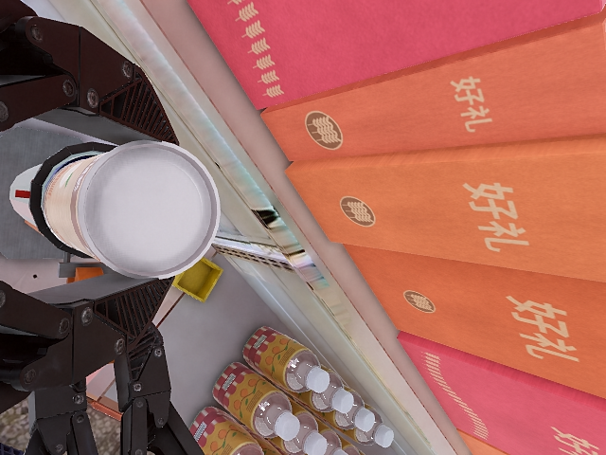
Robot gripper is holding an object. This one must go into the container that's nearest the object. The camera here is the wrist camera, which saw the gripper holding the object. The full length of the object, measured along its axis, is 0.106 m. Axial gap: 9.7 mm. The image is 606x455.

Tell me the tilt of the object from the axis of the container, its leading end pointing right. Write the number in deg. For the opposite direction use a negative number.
-1
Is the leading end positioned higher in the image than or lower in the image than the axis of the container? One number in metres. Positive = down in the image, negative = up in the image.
0.0030
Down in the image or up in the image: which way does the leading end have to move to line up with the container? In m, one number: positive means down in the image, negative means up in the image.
-0.0030
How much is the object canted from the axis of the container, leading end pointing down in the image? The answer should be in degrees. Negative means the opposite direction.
1
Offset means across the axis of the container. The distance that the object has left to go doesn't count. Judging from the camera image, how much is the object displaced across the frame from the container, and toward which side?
3.2 mm toward the left
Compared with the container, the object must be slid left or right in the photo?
Right
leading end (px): x=98, y=206
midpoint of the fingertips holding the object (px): x=156, y=210
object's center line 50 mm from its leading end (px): x=121, y=207
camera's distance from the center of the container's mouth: 29.5 cm
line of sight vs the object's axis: 13 degrees
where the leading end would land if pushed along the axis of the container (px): x=95, y=205
